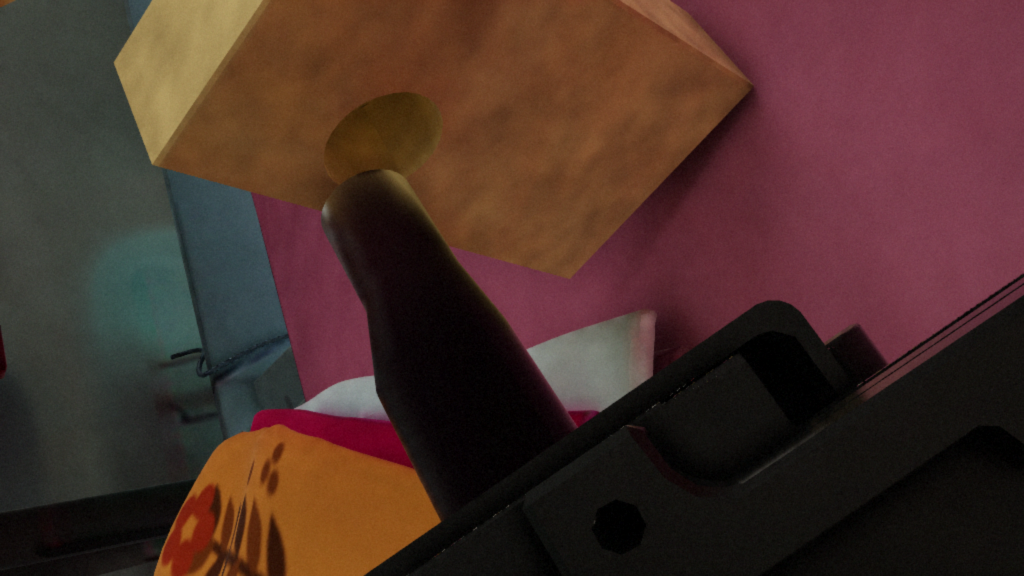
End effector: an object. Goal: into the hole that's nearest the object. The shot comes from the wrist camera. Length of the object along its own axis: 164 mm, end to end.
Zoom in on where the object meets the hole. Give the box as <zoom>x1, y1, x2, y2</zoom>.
<zoom>60, 36, 600, 576</zoom>
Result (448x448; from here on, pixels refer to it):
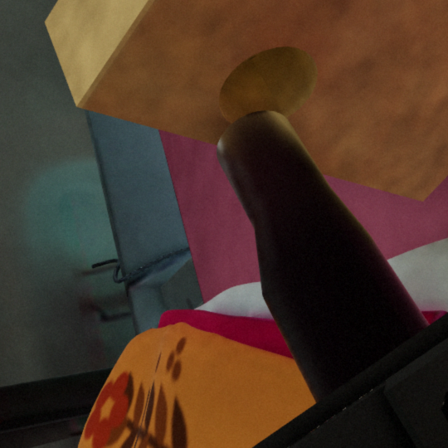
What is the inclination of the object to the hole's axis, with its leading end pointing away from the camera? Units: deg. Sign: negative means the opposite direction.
5
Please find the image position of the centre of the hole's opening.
[269, 89]
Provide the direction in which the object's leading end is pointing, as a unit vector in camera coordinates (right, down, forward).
[-0.42, -0.68, 0.60]
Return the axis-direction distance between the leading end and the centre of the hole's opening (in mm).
11.3 mm
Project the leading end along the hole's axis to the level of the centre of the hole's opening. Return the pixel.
[235, 106]
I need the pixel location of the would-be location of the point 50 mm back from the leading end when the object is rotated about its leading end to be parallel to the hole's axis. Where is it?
[348, 321]
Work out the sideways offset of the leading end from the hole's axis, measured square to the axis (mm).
8.6 mm
